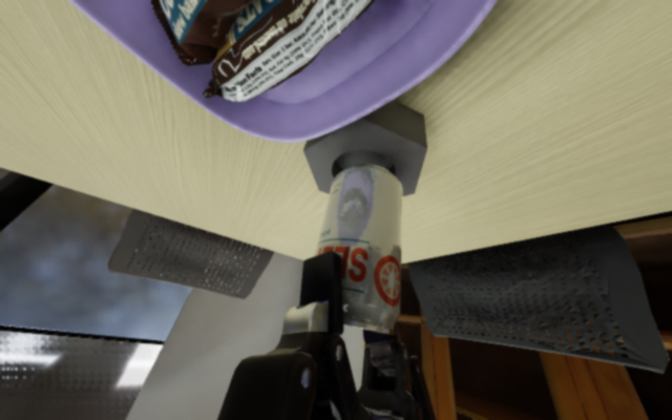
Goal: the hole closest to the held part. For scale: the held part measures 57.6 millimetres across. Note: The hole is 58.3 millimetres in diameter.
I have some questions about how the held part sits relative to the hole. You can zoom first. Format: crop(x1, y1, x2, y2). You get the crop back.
crop(200, 80, 520, 400)
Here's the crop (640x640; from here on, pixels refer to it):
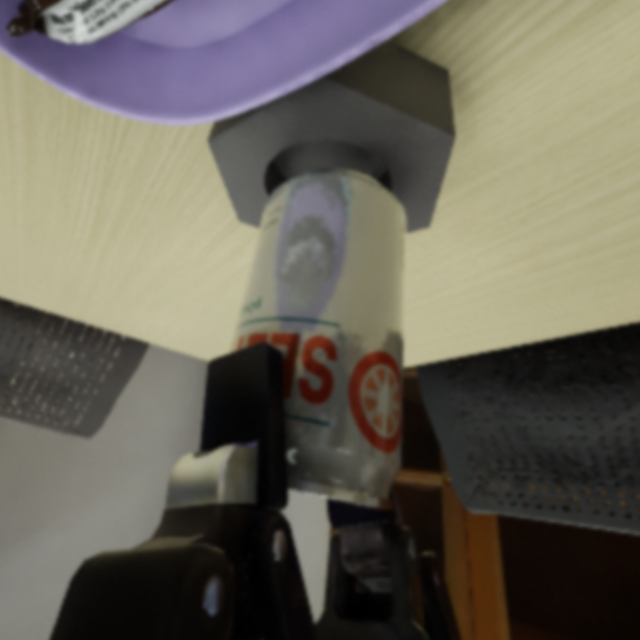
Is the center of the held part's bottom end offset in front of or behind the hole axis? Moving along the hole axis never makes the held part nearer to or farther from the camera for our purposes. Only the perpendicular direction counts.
In front
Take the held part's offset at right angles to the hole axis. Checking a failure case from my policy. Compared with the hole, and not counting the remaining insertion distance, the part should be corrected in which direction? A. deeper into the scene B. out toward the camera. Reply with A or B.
A
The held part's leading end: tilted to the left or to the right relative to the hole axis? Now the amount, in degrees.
Right, 1°
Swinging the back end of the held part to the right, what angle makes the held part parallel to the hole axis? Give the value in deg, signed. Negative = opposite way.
1
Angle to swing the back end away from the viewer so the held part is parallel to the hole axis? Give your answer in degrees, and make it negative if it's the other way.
-1
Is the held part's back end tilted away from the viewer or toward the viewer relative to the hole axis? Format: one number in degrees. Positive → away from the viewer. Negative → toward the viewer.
1
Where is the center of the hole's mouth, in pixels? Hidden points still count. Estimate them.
[326, 188]
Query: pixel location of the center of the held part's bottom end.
[335, 205]
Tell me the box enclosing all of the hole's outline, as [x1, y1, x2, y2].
[264, 139, 391, 225]
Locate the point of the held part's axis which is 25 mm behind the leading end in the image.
[328, 255]
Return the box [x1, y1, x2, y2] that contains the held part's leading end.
[280, 165, 393, 237]
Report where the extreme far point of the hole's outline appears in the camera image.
[322, 225]
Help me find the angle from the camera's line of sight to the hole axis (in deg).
49°
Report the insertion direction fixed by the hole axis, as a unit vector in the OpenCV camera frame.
[0.16, -0.85, 0.50]
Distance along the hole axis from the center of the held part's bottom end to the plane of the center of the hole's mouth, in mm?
16.0 mm
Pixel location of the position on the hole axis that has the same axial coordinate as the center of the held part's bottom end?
[322, 216]
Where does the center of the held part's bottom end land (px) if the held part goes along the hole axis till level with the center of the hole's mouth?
[338, 177]
